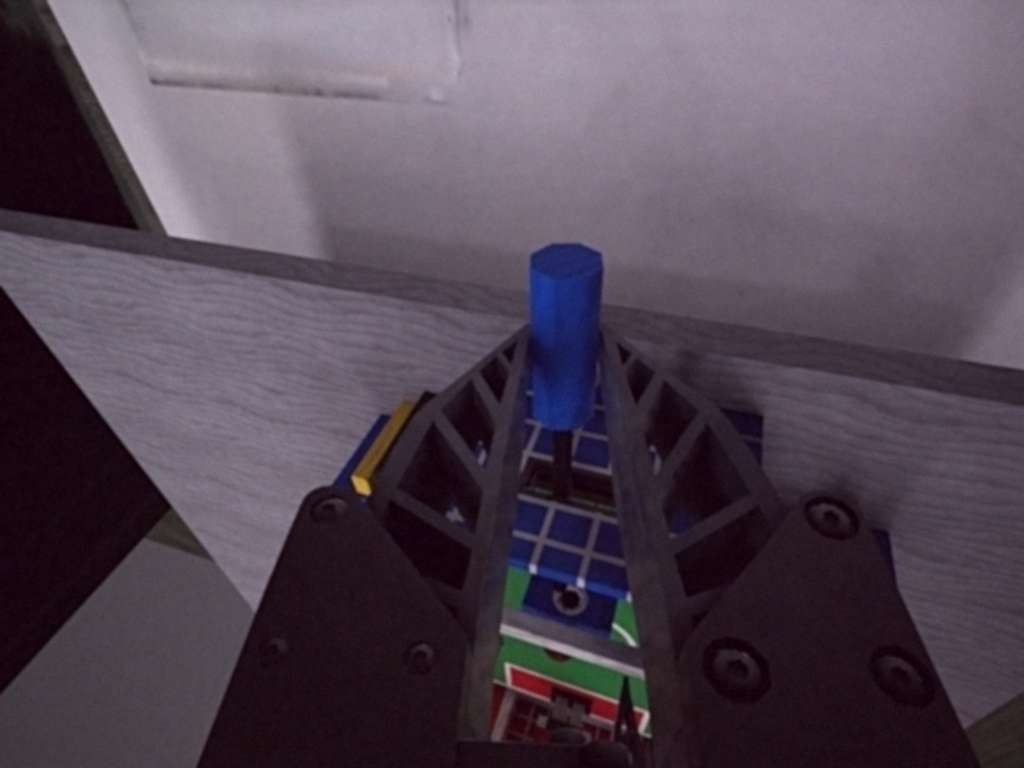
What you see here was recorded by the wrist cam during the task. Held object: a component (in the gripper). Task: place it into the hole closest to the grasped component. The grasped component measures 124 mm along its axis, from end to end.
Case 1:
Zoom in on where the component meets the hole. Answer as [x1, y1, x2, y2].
[500, 540, 600, 640]
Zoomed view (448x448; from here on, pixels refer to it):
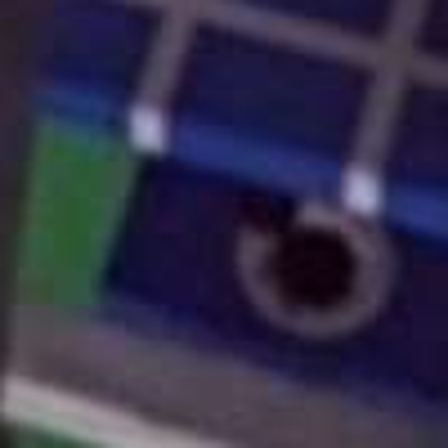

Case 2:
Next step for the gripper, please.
Move the component 3.8 mm right and 2.0 mm to the far side. Then guide it straight in.

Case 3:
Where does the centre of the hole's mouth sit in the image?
(315, 260)

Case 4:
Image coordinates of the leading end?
(268, 221)

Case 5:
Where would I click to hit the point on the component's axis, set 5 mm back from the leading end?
(268, 186)

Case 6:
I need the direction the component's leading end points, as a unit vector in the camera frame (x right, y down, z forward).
[0.05, 0.75, 0.66]

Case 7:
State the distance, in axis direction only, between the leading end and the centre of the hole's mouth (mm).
9.3

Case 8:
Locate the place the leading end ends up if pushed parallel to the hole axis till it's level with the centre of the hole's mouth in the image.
(265, 279)
